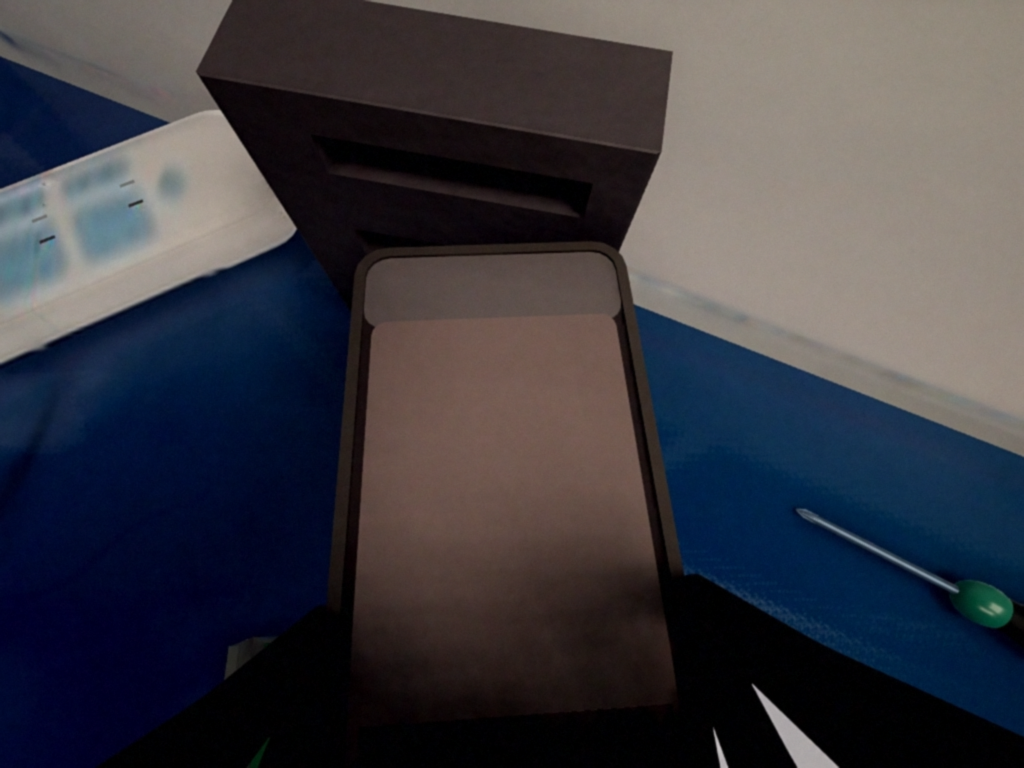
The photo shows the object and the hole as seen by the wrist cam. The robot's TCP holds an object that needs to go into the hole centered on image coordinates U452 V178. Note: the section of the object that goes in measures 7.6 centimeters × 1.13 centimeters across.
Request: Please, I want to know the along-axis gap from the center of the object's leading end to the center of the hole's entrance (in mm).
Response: 18 mm
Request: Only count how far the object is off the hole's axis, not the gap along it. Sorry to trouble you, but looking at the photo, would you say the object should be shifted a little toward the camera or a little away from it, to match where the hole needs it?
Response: toward
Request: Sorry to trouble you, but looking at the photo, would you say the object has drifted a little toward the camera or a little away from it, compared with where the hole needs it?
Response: away
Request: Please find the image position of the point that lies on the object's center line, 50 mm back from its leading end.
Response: x=499, y=415
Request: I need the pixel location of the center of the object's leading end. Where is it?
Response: x=491, y=257
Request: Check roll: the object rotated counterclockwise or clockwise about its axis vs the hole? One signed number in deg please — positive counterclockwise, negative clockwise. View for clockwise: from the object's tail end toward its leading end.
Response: +1
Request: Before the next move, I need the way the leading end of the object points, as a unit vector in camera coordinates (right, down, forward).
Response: [-0.06, -0.91, 0.40]
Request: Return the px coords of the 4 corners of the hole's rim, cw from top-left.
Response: x=310, y=134, x=592, y=183, x=583, y=218, x=328, y=173
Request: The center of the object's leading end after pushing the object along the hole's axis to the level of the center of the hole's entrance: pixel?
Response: x=502, y=207
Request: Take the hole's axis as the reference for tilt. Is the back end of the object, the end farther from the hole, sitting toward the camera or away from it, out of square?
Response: Toward the camera
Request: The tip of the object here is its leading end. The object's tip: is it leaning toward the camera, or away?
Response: away
